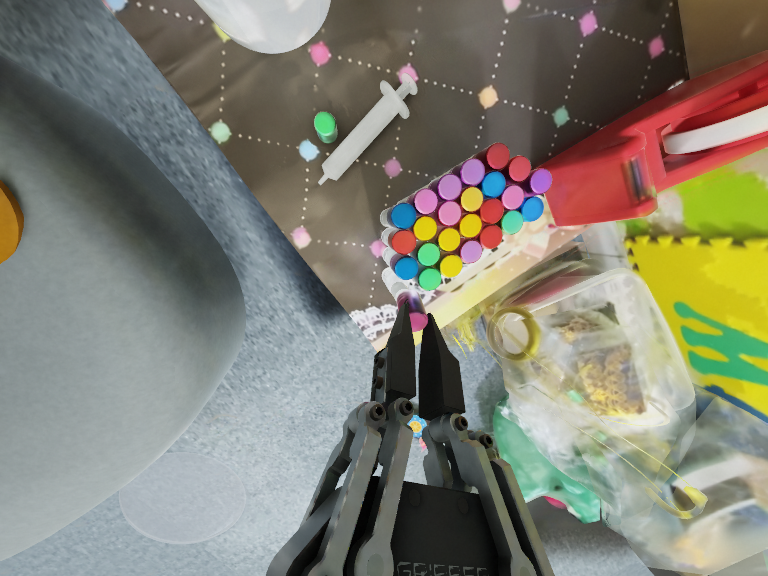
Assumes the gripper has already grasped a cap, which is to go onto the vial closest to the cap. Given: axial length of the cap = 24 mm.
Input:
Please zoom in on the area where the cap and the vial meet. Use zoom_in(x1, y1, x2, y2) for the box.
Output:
zoom_in(350, 240, 450, 340)
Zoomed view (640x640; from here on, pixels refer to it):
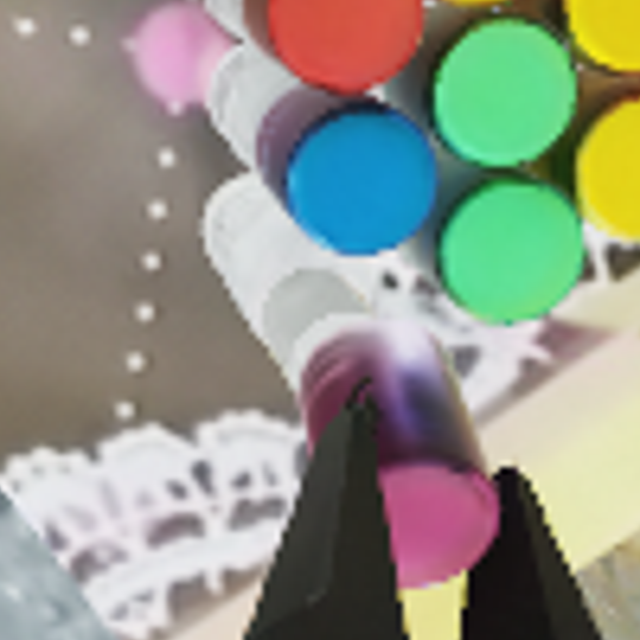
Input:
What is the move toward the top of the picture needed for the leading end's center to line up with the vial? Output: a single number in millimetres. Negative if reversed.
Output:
0.5
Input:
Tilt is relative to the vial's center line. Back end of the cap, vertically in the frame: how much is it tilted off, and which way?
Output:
19°, down
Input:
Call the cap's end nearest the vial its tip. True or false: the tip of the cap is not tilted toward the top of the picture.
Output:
False
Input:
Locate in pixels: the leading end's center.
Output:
[375, 383]
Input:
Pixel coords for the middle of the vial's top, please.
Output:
[346, 366]
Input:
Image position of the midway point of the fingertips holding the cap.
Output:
[415, 436]
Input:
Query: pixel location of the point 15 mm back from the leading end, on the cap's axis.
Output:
[399, 472]
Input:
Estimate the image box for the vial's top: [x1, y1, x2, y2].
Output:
[289, 311, 402, 421]
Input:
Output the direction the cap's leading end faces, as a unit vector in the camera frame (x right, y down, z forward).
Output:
[-0.08, -0.55, 0.83]
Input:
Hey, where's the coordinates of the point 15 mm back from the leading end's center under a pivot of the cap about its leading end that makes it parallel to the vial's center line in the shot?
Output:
[408, 427]
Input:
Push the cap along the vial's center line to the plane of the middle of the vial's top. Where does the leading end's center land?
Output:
[365, 369]
